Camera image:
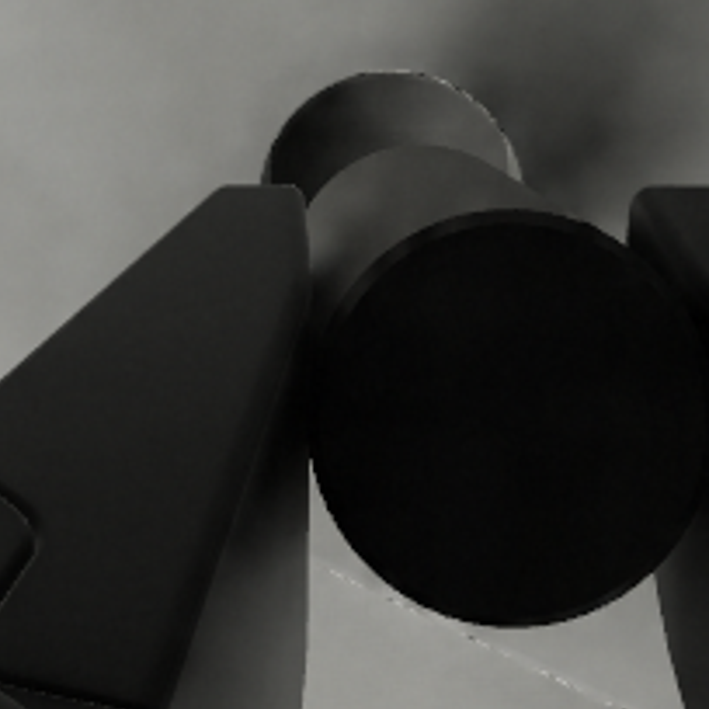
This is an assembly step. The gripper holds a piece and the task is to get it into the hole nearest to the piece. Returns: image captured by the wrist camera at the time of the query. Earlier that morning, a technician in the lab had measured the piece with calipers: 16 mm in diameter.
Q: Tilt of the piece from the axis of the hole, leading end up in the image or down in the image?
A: Down
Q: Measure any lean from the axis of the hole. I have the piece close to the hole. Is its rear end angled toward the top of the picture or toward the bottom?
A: Top
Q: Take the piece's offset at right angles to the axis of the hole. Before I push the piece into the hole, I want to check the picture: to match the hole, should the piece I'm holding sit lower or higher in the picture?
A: higher
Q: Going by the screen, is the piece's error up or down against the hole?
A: The error is down on the screen.
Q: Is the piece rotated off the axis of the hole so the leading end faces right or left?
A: Left
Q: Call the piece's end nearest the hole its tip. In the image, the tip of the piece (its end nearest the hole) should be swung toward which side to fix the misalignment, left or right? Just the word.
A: right
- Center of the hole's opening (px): (391, 201)
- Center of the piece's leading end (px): (420, 278)
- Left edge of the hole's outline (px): (260, 200)
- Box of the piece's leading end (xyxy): [287, 144, 553, 414]
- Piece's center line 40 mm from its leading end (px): (489, 382)
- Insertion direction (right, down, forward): [0.04, -0.01, 1.00]
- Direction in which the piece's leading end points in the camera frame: [0.00, 0.10, 1.00]
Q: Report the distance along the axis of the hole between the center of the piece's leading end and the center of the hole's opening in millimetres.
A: Unclear when looking along the axis: probably 0 to 13 mm. A side view would help.
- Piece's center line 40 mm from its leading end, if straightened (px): (445, 485)
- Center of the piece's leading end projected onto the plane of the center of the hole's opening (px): (416, 243)
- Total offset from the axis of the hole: 3.1 mm
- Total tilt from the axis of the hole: 7°
